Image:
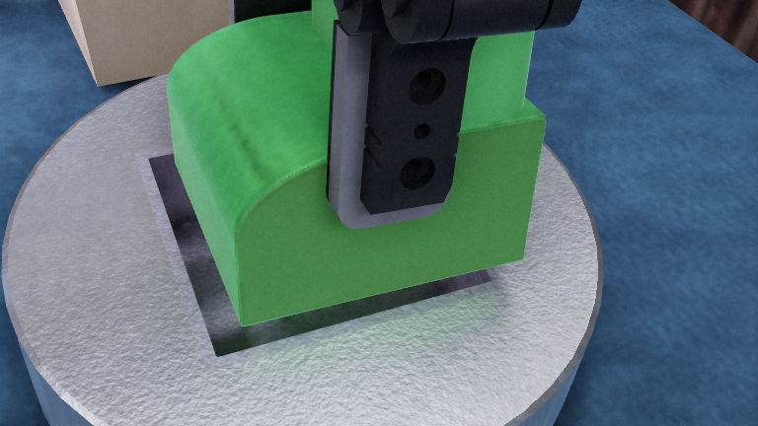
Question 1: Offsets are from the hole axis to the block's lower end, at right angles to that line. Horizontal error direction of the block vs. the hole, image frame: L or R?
R

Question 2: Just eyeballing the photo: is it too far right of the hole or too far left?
It's too far right.

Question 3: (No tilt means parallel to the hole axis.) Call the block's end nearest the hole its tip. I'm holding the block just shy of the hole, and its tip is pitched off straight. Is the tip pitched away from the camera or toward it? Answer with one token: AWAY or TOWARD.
TOWARD

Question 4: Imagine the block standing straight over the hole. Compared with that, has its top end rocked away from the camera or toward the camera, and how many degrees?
Away from the camera, 9 degrees.

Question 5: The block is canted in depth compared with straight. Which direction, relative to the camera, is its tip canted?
Toward the camera

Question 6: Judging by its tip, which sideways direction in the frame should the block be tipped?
Left

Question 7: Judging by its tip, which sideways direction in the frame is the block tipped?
Right

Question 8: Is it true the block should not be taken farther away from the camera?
No
